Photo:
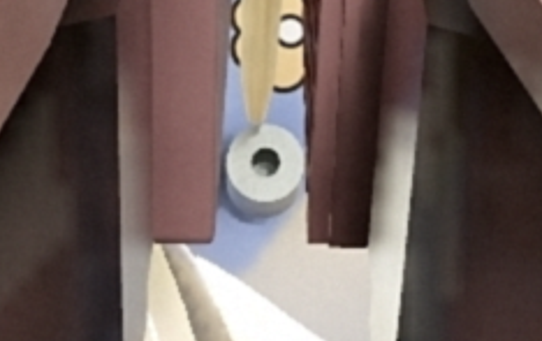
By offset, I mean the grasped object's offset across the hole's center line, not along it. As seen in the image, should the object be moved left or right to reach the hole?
Right
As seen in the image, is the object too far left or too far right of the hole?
Too far left
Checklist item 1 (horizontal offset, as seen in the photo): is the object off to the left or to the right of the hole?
Left
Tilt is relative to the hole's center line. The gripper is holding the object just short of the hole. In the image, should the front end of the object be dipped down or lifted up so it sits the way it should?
up
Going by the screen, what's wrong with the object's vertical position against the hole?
It's high
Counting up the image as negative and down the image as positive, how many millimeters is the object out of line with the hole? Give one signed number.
-7.1 mm
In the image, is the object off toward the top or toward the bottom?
Top
